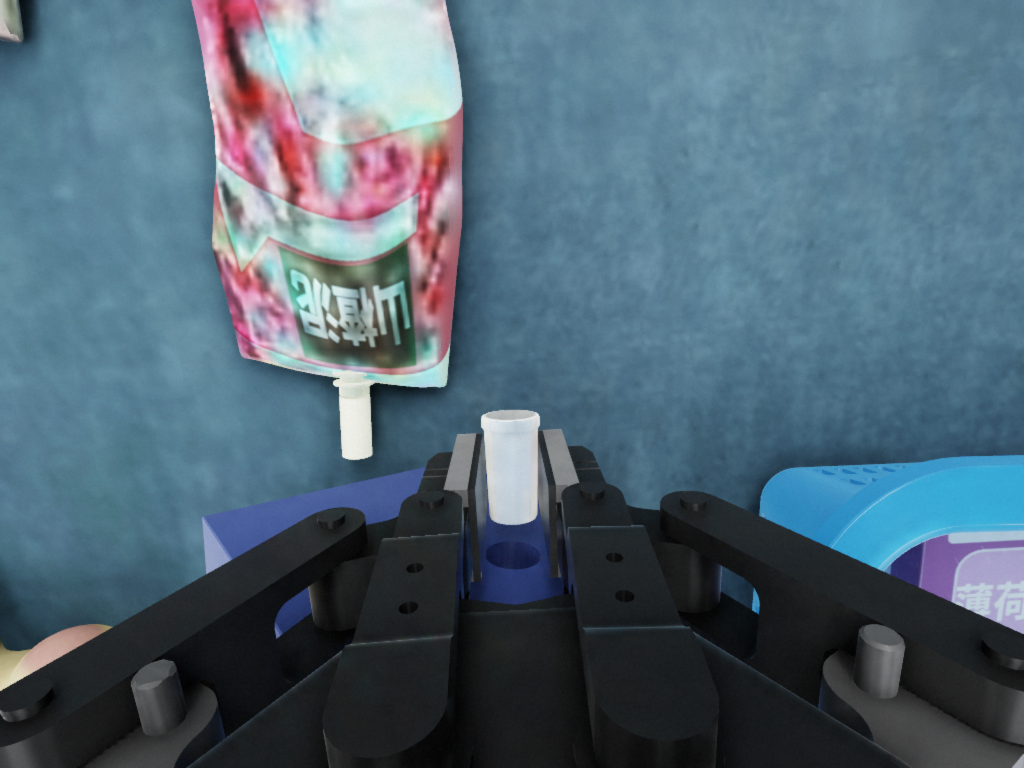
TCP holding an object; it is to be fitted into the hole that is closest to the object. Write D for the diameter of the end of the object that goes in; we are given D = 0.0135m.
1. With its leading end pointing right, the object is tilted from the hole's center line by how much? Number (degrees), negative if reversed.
+4
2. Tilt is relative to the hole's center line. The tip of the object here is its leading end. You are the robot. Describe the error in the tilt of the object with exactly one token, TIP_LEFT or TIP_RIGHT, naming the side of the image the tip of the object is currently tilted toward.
TIP_RIGHT
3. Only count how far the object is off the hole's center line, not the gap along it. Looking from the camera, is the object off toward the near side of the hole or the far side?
Near side
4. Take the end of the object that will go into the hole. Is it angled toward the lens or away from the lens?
Toward the lens
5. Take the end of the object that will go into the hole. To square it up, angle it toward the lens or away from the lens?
Away from the lens
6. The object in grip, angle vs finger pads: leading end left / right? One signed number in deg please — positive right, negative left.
-1
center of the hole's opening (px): [512, 554]
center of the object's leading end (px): [513, 516]
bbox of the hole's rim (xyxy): [484, 541, 540, 569]
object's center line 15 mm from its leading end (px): [511, 461]
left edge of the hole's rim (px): [484, 553]
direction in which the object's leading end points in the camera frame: [0.03, 0.99, 0.15]
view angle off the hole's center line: 62 degrees
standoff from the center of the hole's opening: 12.0 mm
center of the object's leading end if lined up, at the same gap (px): [514, 513]
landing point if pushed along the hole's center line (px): [511, 558]
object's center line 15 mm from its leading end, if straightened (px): [516, 463]
